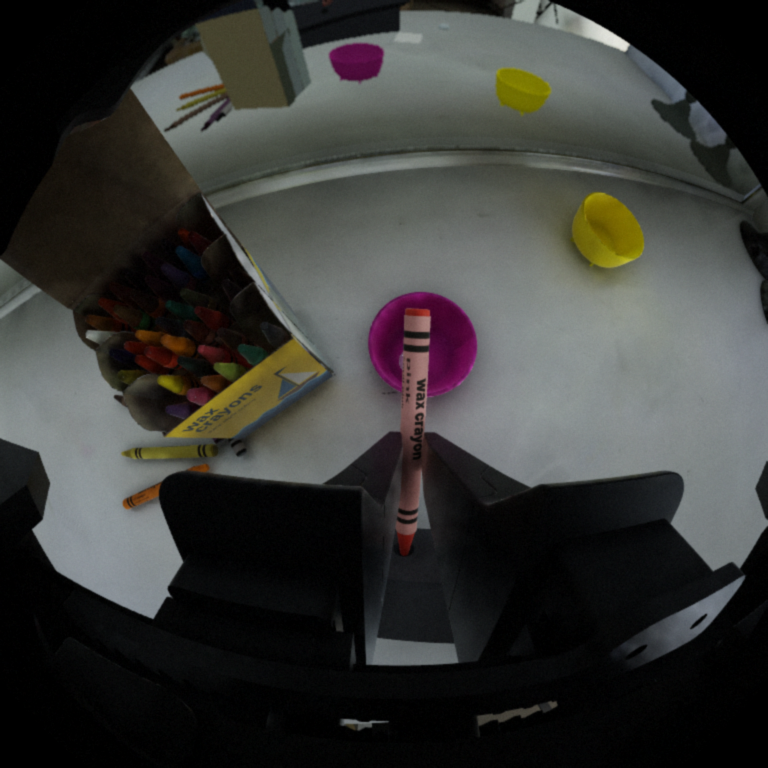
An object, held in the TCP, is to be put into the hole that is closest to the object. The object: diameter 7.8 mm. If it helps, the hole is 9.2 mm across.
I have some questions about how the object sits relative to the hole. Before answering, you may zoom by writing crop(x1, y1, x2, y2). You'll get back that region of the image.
crop(320, 470, 460, 610)
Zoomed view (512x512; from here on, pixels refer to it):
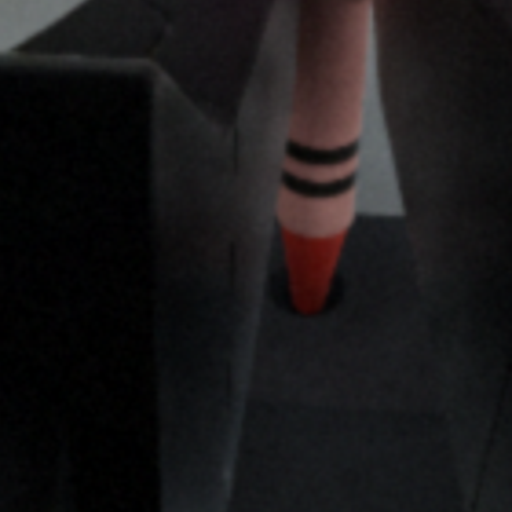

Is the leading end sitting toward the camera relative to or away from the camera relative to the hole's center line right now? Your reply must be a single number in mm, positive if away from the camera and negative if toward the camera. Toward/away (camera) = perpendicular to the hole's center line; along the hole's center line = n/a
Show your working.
Leading end at x=307, y=306, hole at x=306, y=288
Gap along the axis ≈ 6.2 mm
Pushed straight in, it lands at x=306, y=341
Its miss has a component of 53.5 px toward the camera
Scale that way ≈ 6.3 px/mm
Offset = 53.5 / 6.3 = 8.5 mm
Answer: -8.5

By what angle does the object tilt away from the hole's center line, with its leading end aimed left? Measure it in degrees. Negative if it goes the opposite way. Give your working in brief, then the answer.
Leading end at x=307, y=306
30 mm back along its center line: x=324, y=79
If it were straight, that would be at x=313, y=95
The difference has a component of 10.4 px right
At about 10.53 px/mm, that's 10.4 / 10.53 = 1.0 mm
Its rear end leans asin(1.0 / 30) = 2° that way, so its leading end points left
Answer: 2

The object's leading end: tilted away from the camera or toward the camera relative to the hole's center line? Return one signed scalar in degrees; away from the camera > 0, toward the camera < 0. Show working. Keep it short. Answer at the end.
Leading end at x=307, y=306
30 mm back along its center line: x=324, y=79
If it were straight, that would be at x=313, y=95
The difference has a component of 16.5 px away from the camera
At about 6.33 px/mm, that's 16.5 / 6.33 = 2.6 mm
Its rear end leans asin(2.6 / 30) = 5° that way, so its leading end points toward the camera
Answer: -5

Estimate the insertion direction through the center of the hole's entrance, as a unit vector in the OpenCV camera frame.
[0.02, 0.95, 0.32]

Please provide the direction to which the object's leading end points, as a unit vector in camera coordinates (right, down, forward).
[-0.02, 0.97, 0.24]

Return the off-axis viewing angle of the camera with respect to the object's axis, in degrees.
47 deg
